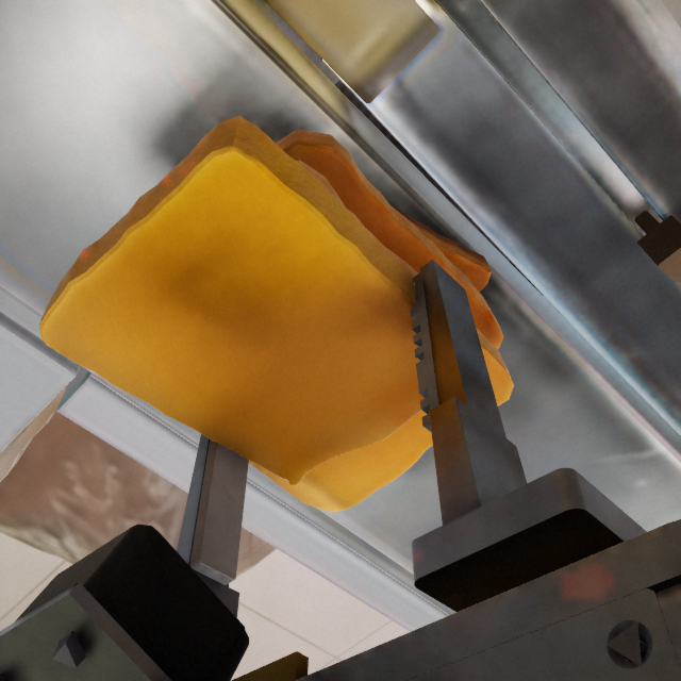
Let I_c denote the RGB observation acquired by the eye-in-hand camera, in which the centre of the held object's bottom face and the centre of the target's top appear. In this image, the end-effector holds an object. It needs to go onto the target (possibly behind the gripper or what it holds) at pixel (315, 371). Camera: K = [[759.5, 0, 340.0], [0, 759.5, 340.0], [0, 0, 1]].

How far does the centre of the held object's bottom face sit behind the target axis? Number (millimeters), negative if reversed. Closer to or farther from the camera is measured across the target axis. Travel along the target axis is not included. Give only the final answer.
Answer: -27.4

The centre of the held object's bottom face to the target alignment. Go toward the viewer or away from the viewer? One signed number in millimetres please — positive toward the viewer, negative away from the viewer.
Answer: -27.4

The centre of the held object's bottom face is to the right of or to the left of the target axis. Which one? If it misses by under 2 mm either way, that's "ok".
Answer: left

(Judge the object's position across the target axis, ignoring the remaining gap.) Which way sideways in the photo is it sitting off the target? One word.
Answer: left

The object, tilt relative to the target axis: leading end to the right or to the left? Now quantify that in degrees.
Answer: 2 deg right

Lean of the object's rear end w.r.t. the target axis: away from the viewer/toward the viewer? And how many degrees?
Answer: 11 deg away

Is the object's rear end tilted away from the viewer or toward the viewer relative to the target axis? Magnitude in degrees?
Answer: 11 deg away
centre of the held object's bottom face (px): (269,314)
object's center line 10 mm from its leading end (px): (267,343)
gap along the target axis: 16.1 mm
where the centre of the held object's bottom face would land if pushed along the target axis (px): (271,282)
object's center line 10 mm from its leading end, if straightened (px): (268,336)
